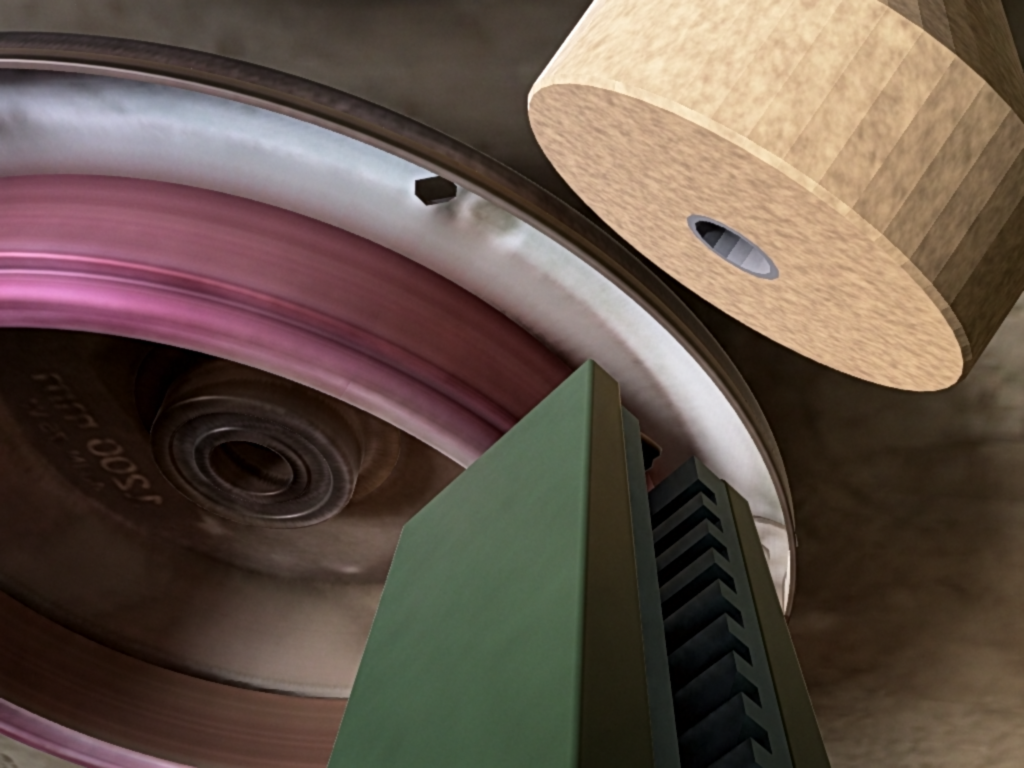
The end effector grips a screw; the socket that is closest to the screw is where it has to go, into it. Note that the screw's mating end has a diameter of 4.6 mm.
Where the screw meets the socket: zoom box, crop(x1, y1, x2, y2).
crop(550, 160, 910, 520)
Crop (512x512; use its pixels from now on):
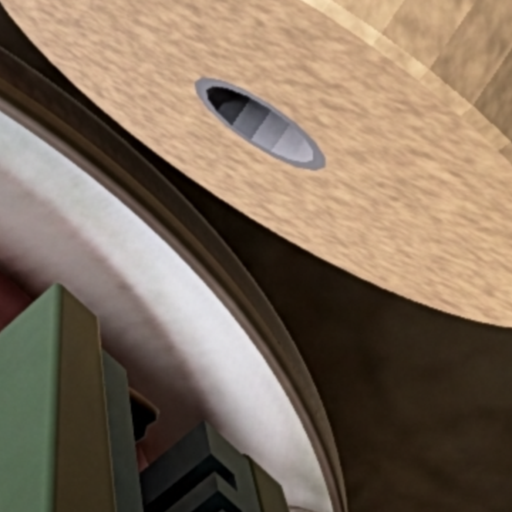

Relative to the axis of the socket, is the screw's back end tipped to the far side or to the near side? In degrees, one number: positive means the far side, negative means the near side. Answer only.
2

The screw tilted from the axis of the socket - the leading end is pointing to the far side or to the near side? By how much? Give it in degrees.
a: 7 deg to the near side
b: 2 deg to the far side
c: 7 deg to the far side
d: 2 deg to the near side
d

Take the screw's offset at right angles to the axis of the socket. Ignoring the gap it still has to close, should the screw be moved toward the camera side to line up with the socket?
Yes

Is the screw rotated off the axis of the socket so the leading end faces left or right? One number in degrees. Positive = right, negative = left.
2

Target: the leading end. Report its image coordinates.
(131, 390)

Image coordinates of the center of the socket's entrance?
(259, 124)

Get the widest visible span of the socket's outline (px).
125

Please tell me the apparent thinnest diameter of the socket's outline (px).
35

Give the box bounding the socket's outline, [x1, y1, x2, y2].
[206, 86, 313, 162]

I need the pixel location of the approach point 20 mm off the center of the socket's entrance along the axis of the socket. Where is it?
(73, 393)

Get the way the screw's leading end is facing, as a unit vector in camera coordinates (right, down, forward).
[0.59, -0.81, 0.03]

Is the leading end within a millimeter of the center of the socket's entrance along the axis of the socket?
No

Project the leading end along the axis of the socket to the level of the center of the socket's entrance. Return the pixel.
(290, 158)
